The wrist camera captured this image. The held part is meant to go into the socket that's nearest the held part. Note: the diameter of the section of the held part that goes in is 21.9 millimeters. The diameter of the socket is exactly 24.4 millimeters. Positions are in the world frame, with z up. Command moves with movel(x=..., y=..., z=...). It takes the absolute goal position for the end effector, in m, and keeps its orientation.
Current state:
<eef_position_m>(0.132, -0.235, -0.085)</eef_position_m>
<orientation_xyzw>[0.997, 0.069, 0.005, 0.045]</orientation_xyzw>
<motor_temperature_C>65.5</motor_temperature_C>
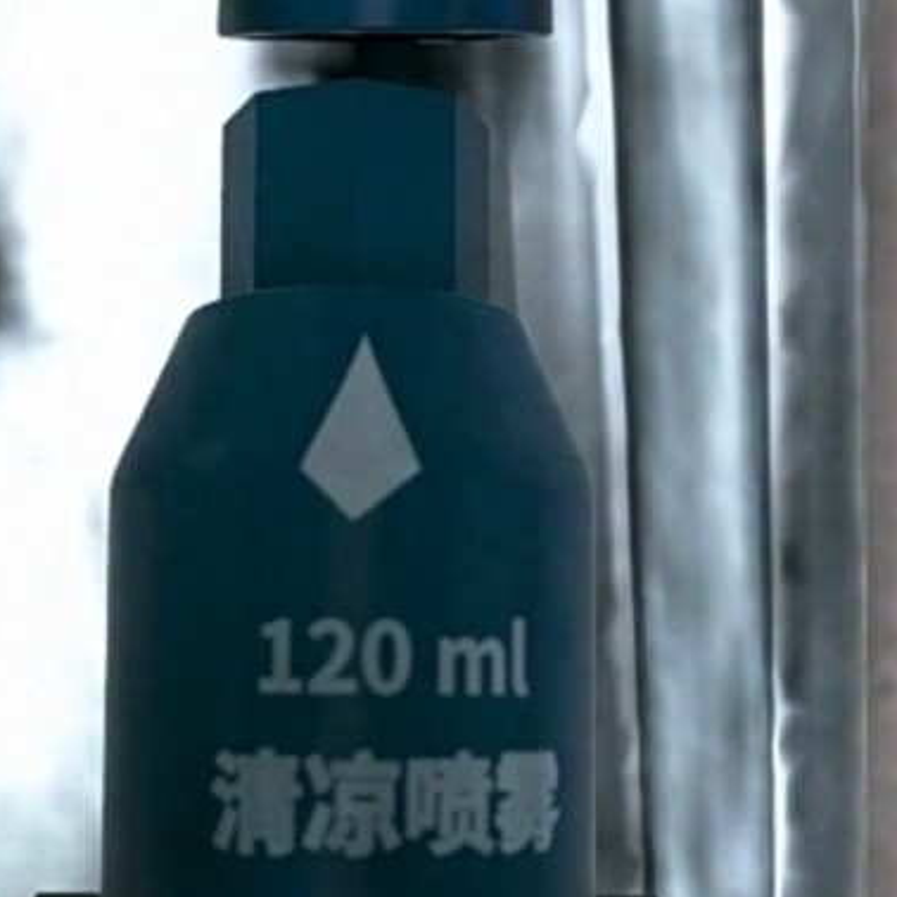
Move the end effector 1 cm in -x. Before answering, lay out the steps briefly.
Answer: Now at (0.132, -0.235, -0.085)
Move by (-0.010, 0.000, 0.000)
x: 0.132 - 0.010 = 0.122
y: -0.235 + 0.000 = -0.235
z: -0.085 + 0.000 = -0.085
=> movel(x=0.122, y=-0.235, z=-0.085)
